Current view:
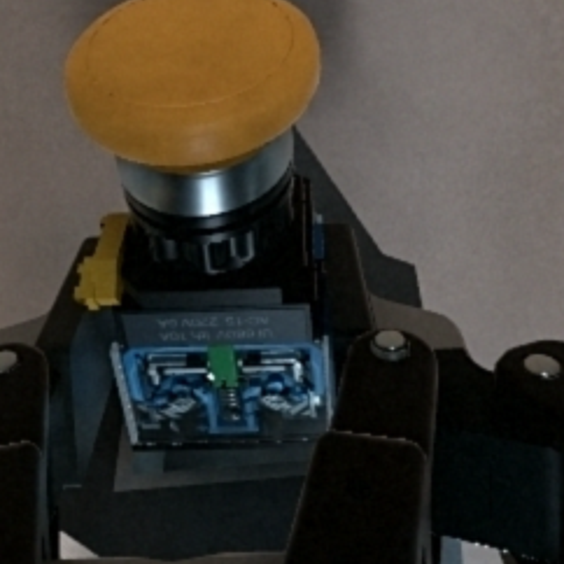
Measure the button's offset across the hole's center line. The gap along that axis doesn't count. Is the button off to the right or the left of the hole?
It's off to the left.

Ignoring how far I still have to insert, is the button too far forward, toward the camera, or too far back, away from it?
It's too far forward.

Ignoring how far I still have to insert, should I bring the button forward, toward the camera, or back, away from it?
I should bring it back.

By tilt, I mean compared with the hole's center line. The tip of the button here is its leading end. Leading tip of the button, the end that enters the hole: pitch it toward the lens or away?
Away

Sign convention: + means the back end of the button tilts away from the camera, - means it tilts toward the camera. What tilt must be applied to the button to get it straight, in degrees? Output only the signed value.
-3

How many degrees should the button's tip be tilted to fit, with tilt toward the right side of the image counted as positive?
6°
